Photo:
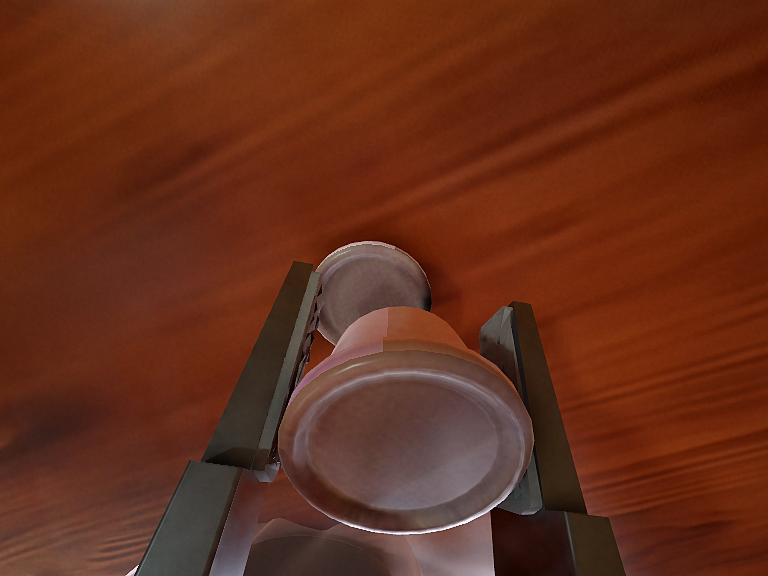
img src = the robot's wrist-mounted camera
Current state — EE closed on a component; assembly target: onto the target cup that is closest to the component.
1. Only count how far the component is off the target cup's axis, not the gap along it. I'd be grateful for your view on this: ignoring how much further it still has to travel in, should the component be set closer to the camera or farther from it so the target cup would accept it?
farther
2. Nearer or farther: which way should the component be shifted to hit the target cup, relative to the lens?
Farther
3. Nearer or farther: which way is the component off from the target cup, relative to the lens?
Nearer
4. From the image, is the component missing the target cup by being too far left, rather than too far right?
No
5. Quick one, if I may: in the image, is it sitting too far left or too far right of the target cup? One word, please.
right
